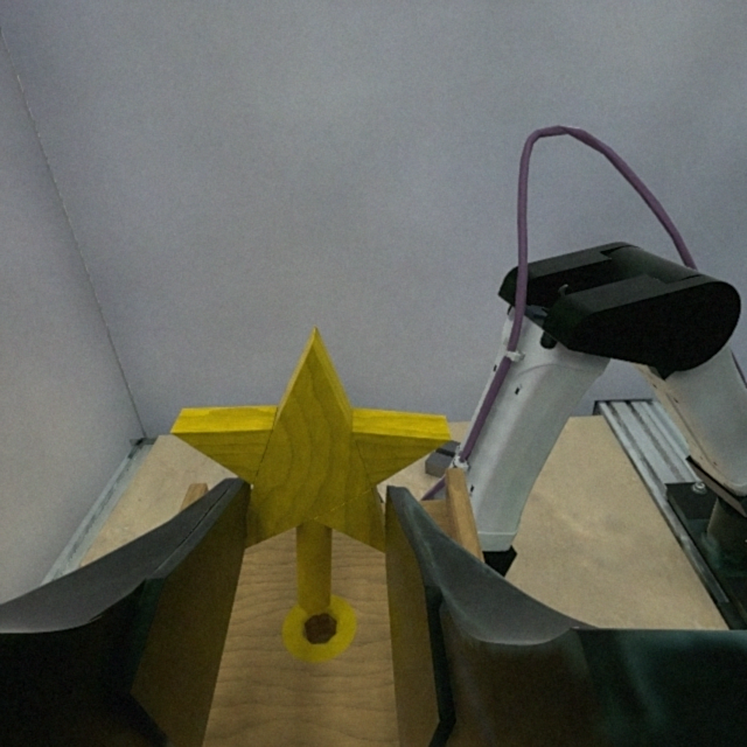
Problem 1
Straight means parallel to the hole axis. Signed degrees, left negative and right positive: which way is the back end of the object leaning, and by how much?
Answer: +7°
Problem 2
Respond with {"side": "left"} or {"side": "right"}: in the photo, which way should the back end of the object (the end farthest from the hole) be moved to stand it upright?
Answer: {"side": "left"}
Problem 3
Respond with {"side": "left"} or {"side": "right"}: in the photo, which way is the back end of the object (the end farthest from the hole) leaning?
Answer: {"side": "right"}
